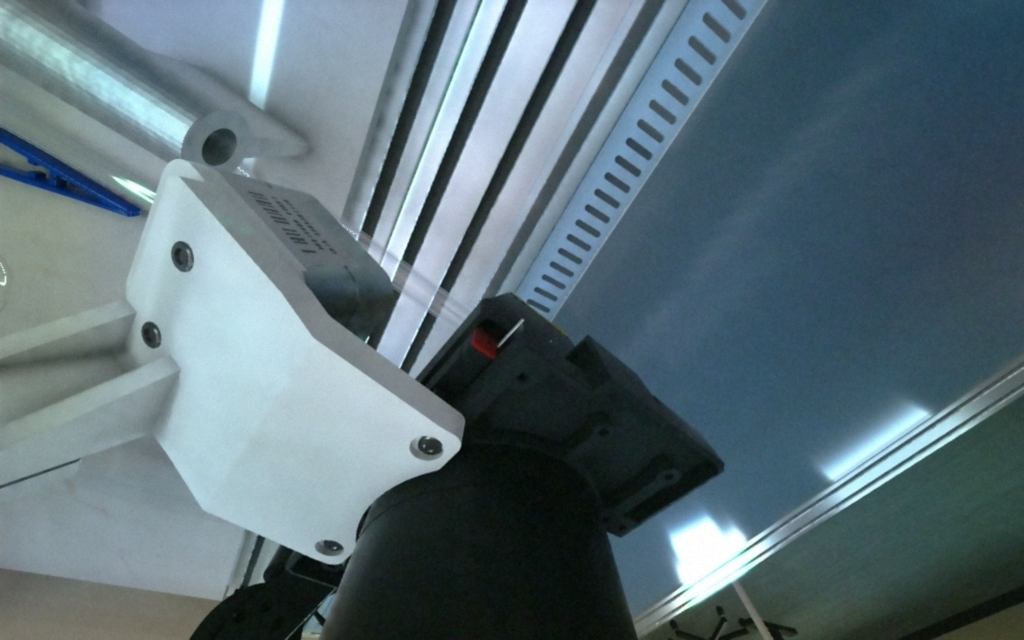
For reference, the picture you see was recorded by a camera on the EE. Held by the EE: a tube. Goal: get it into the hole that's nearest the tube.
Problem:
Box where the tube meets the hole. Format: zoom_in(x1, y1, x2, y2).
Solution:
zoom_in(150, 90, 300, 240)
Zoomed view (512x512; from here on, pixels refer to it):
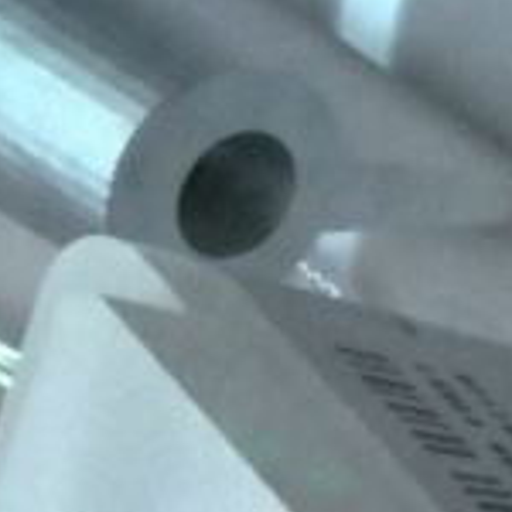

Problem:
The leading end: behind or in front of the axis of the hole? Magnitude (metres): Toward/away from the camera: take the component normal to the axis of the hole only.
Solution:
behind, 0.0021 m

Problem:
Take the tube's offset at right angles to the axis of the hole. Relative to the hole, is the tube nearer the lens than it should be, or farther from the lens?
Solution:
Farther

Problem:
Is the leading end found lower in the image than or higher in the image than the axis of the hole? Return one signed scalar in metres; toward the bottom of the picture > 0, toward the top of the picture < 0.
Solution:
0.0023

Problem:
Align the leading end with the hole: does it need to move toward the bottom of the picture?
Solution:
no

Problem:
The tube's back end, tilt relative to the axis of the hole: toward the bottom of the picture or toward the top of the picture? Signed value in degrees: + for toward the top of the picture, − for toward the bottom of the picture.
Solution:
-3

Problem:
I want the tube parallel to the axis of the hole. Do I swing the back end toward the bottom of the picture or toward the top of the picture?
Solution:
up

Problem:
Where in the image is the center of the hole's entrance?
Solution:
(239, 196)

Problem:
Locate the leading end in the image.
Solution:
(424, 335)

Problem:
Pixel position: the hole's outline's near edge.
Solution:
(192, 165)

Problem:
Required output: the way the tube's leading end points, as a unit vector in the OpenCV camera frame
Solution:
[-0.76, -0.56, -0.31]

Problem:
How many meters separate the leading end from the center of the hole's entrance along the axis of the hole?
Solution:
0.0204 m

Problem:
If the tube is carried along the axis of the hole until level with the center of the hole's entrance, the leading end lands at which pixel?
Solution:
(239, 220)

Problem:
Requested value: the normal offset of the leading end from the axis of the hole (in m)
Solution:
0.0031 m
